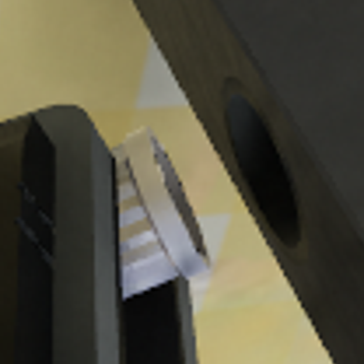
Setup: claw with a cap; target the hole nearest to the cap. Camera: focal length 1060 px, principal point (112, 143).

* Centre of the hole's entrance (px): (262, 171)
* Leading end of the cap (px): (179, 197)
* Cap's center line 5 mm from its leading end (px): (137, 215)
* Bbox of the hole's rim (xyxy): [229, 92, 300, 248]
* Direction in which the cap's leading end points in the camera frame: [0.90, -0.41, -0.14]
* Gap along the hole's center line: 9.3 mm
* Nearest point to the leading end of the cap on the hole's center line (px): (183, 201)
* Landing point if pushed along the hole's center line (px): (257, 167)
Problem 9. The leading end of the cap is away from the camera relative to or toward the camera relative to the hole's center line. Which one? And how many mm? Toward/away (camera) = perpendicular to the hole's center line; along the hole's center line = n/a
Away, 1.8 mm
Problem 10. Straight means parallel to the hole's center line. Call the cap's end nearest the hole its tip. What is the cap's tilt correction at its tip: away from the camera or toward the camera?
The tip needs 15° away from the camera.
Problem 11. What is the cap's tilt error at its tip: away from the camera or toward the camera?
The tip is off by 15° toward the camera.
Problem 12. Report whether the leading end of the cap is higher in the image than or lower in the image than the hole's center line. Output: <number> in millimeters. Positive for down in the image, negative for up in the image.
-0.6
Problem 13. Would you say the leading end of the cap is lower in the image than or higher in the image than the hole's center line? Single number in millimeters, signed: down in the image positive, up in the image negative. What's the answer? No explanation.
-0.6
